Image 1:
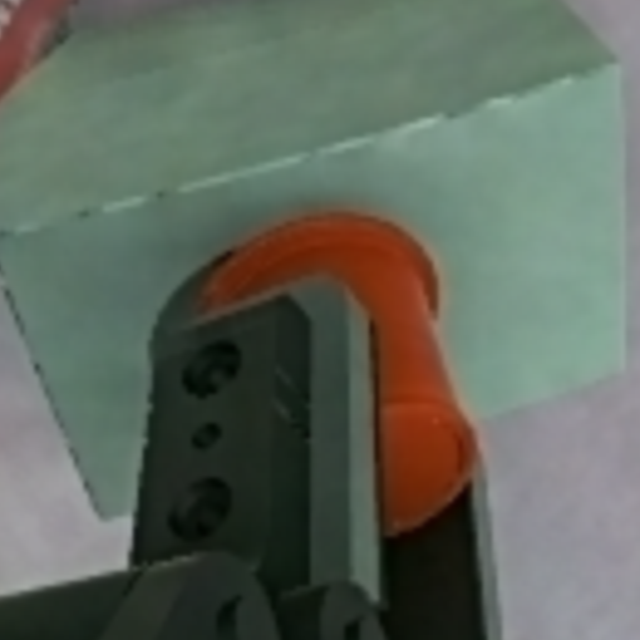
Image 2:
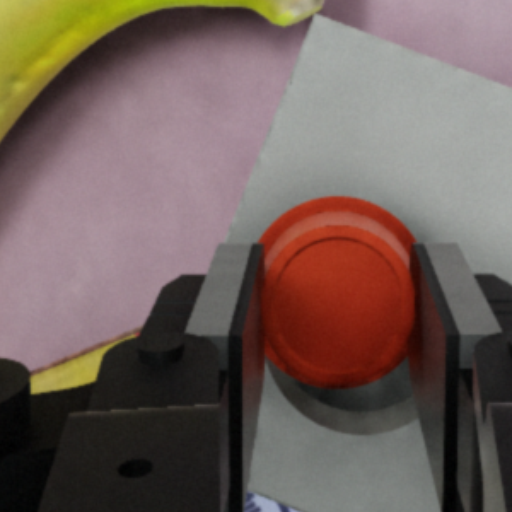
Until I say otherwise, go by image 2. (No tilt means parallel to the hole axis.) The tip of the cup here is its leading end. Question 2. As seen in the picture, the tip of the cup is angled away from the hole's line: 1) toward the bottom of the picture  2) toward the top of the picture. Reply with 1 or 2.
1
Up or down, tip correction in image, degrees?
Up 1.5°
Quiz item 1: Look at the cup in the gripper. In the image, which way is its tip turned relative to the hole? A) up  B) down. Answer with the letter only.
B
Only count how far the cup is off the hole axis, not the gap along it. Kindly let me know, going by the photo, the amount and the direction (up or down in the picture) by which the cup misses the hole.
Up, 6.6 mm
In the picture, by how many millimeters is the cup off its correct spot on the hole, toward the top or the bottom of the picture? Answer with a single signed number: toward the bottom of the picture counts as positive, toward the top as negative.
-6.6 mm
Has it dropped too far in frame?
No
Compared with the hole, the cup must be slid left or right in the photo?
Right
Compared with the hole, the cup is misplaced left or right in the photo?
Left
